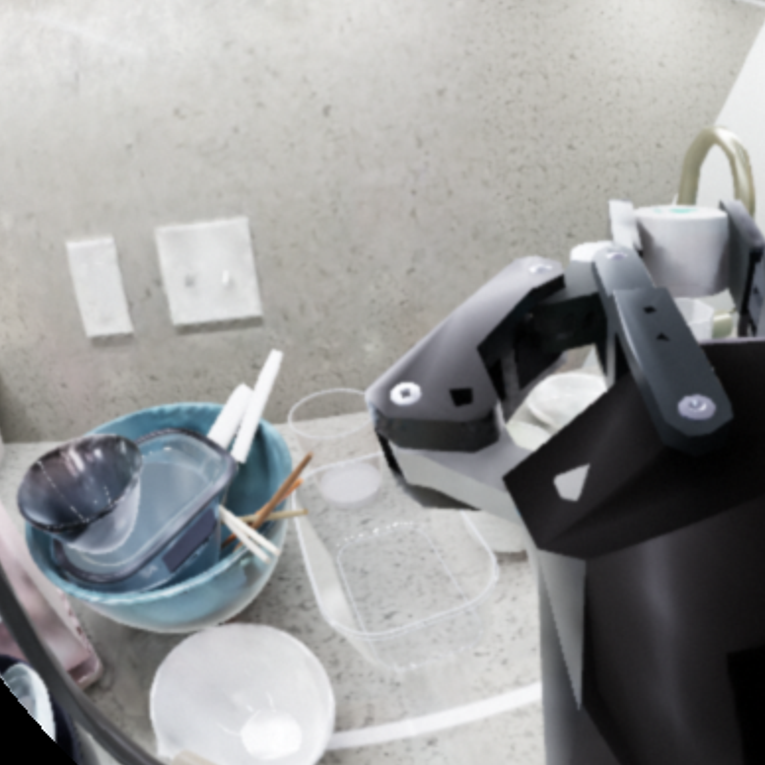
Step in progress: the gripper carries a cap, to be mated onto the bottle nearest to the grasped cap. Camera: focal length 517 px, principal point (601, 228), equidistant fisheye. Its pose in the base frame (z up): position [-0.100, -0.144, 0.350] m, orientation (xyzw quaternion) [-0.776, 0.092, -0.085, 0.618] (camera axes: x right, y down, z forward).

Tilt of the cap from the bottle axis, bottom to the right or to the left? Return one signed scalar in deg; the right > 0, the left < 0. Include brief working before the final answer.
Bottom at (677, 284)
20 mm back along its center line: (680, 221)
If it were straight, that would be at (681, 222)
The difference has a component of 1.5 px to the left
At about 3.22 px/mm, that's 1.5 / 3.22 = 0.5 mm
Its rear end leans asin(0.5 / 20) = 1° that way, so its bottom points to the right
So: 1
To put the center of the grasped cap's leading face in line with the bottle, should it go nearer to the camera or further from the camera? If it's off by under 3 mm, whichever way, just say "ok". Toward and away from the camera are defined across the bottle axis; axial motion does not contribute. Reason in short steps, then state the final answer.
Bottom at (677, 284), bottle at (676, 310)
Gap along the axis ≈ 12.7 mm
Pushed straight on, it lands at (675, 320)
Its miss has a component of 10.6 px nearer to the camera
Scale that way ≈ 1.12 px/mm
Offset = 10.6 / 1.12 = 9.5 mm
So: further
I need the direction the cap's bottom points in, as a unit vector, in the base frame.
[0.00, -0.06, -1.00]
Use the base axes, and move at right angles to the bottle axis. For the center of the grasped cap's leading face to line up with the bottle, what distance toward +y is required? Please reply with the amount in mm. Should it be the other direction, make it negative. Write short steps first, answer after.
Move to the right ≈ 0.0 mm, along [0.92, -0.40, 0.00]
Move further from the camera ≈ 9.5 mm, along [0.40, 0.92, 0.00]
y: 0.0 × -0.4 + 9.5 × 0.92 = 8.7 mm
So: 8.7
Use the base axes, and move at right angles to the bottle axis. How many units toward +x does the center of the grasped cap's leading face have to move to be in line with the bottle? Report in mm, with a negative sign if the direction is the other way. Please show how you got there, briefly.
Move to the right ≈ 0.0 mm, along [0.92, -0.40, 0.00]
Move further from the camera ≈ 9.5 mm, along [0.40, 0.92, 0.00]
x: 0.0 × 0.92 + 9.5 × 0.4 = 3.8 mm
So: 3.8
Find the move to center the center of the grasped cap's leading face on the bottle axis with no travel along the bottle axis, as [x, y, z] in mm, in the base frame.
[3.8, 8.7, 0.0]
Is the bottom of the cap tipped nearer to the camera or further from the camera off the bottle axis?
nearer
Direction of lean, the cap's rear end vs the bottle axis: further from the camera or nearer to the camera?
further
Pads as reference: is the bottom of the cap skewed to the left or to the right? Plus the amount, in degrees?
0 deg
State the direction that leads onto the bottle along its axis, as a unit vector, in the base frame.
[0.00, 0.00, -1.00]
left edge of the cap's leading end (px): (626, 281)
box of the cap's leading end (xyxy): [626, 271, 728, 299]
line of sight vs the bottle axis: 68 deg
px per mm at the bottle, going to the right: 2.9
